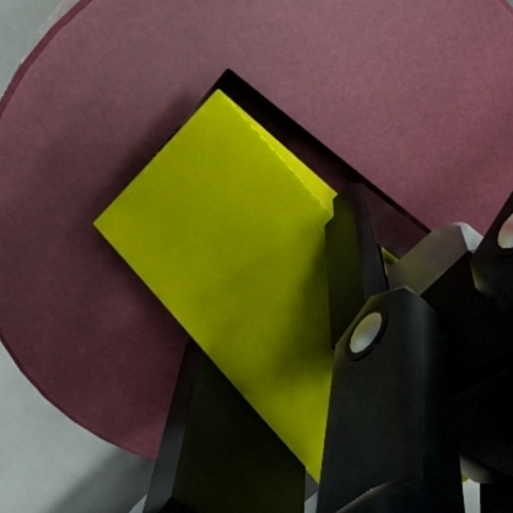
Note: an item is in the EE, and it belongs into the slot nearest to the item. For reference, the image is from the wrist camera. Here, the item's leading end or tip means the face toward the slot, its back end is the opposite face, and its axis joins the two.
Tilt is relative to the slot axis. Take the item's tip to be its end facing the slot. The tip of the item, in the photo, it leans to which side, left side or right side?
right

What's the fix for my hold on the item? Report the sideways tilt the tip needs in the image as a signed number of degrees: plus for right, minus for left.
-12°

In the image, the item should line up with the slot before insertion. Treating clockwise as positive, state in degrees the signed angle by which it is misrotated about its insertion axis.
+2°

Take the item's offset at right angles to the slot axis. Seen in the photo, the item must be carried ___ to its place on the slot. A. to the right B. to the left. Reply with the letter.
A

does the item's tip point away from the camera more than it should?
yes

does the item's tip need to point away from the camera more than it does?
no

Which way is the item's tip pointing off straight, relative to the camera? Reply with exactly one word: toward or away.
away
